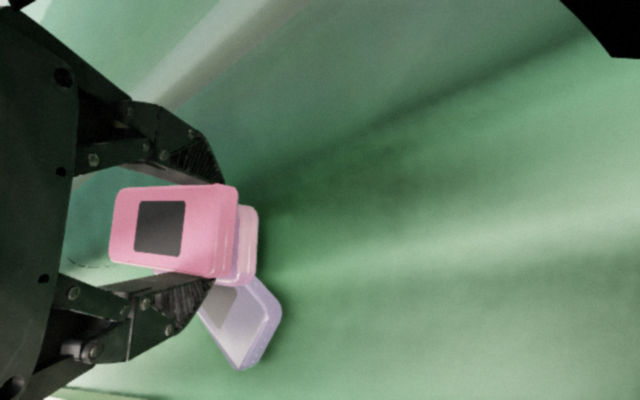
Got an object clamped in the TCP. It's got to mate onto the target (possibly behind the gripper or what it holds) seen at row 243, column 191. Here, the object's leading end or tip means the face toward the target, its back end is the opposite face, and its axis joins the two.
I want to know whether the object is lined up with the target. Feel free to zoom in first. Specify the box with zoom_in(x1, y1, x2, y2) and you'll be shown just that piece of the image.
zoom_in(90, 90, 320, 320)
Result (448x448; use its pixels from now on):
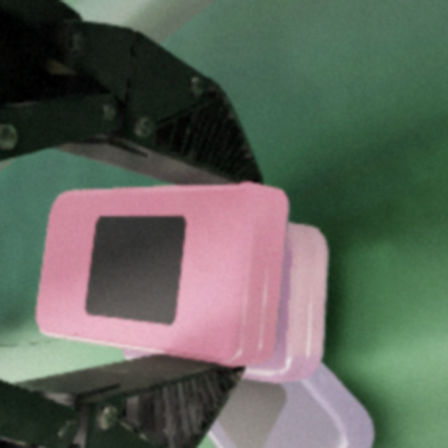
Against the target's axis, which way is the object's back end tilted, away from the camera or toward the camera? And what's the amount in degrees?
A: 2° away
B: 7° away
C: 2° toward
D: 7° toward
D
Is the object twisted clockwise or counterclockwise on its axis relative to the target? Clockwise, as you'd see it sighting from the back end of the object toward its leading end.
clockwise
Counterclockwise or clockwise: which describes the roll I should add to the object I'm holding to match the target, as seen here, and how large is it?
Counterclockwise, 2°.
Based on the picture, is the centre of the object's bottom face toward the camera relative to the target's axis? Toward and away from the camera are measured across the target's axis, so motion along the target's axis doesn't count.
yes
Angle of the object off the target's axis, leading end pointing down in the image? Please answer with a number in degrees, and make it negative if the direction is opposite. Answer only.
0
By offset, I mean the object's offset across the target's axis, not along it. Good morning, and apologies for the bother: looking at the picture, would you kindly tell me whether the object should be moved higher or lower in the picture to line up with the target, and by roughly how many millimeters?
Lower, by 10.5 mm
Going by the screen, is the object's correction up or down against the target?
The correction is down on the screen.
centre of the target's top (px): [196, 299]
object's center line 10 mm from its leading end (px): [147, 268]
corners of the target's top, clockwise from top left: [131, 235], [296, 221], [286, 387], [118, 360]
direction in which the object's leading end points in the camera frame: [0.47, 0.13, 0.87]
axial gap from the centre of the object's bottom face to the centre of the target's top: 14.7 mm
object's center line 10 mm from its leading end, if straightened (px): [145, 267]
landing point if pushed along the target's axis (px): [211, 271]
